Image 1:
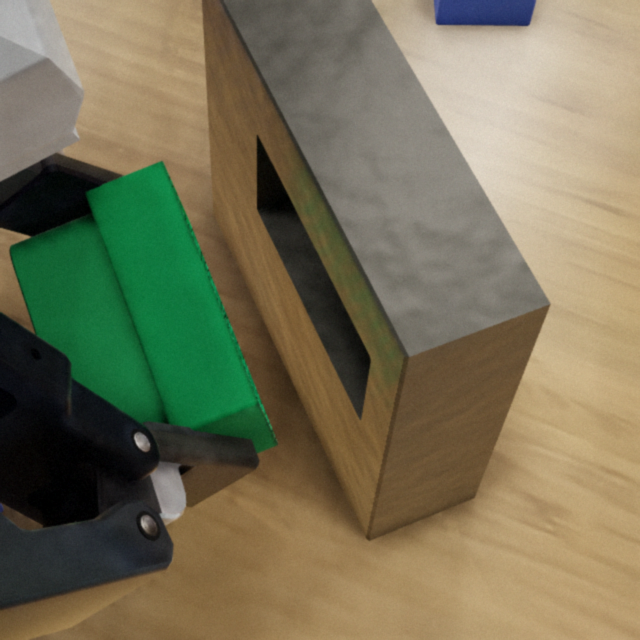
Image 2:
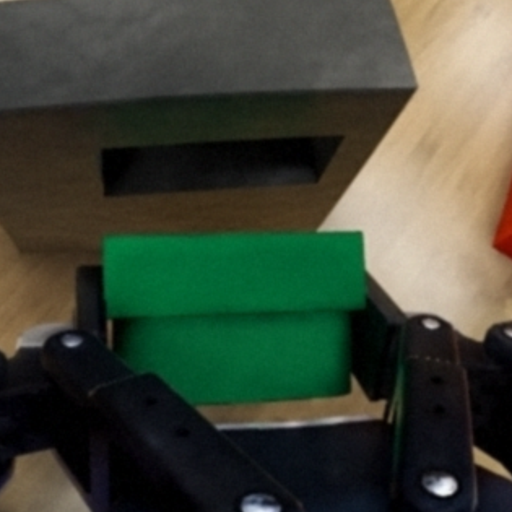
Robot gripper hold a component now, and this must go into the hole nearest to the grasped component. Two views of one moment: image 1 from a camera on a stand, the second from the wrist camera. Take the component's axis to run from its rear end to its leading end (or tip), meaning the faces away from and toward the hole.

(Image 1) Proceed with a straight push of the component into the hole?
Not yet. Swing the component's rear end 3 degrees up in the image and 10 degrees closer to the camera, pivoting on its leading end. Twist it 3 degrees counterclockwise, as seen from its rear end. Shift the component 1.1 mm down in the image and 1.6 mm farther from the camera. Then guide it straight in.
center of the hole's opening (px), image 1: [308, 277]
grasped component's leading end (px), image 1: [220, 303]
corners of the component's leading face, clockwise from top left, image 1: [161, 158], [189, 220], [279, 445], [258, 402]
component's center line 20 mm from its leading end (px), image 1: [138, 336]
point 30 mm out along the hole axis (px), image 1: [187, 320]
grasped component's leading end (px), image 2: [227, 241]
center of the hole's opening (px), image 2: [217, 167]
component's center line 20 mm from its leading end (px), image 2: [229, 320]
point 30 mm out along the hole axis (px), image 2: [230, 275]
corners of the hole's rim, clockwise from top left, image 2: [95, 149], [345, 135], [317, 183], [104, 197]
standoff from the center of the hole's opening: 21.7 mm
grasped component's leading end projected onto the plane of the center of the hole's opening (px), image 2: [217, 164]
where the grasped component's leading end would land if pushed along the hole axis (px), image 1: [308, 272]
